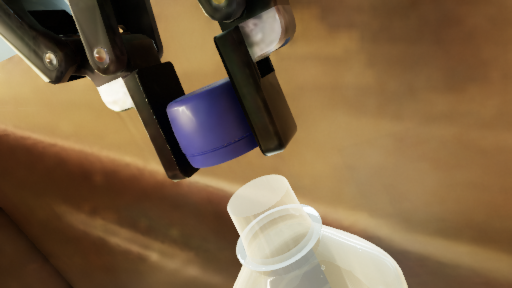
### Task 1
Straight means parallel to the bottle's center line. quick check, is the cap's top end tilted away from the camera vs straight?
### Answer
yes
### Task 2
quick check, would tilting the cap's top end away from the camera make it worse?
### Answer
yes
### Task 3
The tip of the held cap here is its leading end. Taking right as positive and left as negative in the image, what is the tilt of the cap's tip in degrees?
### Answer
-4°
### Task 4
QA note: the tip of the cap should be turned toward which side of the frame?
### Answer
Right
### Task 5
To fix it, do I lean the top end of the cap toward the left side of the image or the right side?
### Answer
Left side
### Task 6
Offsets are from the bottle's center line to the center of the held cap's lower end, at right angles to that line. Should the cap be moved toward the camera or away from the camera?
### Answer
toward the camera
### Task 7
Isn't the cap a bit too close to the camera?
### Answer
No
